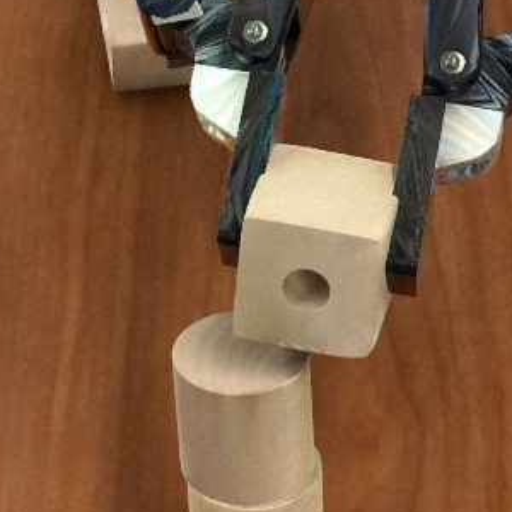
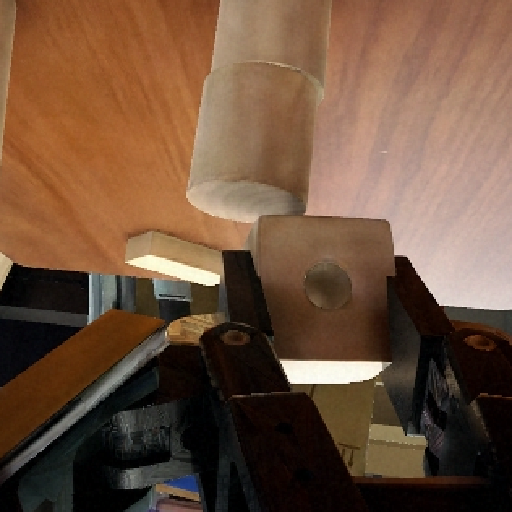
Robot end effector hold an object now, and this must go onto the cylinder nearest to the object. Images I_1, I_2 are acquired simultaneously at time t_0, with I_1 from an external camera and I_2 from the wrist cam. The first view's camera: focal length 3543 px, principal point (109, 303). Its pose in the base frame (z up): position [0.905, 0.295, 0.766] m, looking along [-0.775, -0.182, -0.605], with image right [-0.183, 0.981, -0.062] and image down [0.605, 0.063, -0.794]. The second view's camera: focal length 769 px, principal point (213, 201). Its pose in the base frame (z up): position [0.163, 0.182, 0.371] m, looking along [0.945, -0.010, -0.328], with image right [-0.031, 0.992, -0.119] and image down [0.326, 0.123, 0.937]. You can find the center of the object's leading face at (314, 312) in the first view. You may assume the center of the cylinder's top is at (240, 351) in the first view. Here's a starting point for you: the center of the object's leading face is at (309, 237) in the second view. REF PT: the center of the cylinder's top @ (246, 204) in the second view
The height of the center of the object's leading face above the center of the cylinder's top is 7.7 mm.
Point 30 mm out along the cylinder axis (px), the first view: (234, 235)
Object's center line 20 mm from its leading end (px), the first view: (322, 233)
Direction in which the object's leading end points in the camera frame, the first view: [-0.05, 0.81, 0.59]
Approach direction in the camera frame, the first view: [0.06, 0.79, 0.60]
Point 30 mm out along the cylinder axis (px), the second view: (232, 330)
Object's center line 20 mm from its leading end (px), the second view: (312, 324)
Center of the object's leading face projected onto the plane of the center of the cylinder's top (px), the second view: (312, 205)
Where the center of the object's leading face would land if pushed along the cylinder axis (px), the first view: (315, 341)
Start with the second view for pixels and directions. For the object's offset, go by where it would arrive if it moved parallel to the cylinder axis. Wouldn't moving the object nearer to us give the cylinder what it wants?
No
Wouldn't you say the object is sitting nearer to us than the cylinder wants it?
Yes
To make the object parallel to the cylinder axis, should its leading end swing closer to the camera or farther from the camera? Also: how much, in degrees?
2° closer
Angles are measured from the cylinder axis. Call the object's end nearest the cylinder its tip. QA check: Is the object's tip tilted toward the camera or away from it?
The tip is tilted 2° away from the camera.
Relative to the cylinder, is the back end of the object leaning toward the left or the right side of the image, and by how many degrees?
Toward the right side, 6 degrees
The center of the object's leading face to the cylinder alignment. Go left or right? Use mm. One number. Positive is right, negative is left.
-15.3
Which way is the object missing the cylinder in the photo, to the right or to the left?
It's missing it to the right.
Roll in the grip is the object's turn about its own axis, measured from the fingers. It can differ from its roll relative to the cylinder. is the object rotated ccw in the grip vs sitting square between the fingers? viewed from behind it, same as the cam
no
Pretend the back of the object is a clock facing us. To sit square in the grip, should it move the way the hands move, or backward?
It should move backward, 3°.
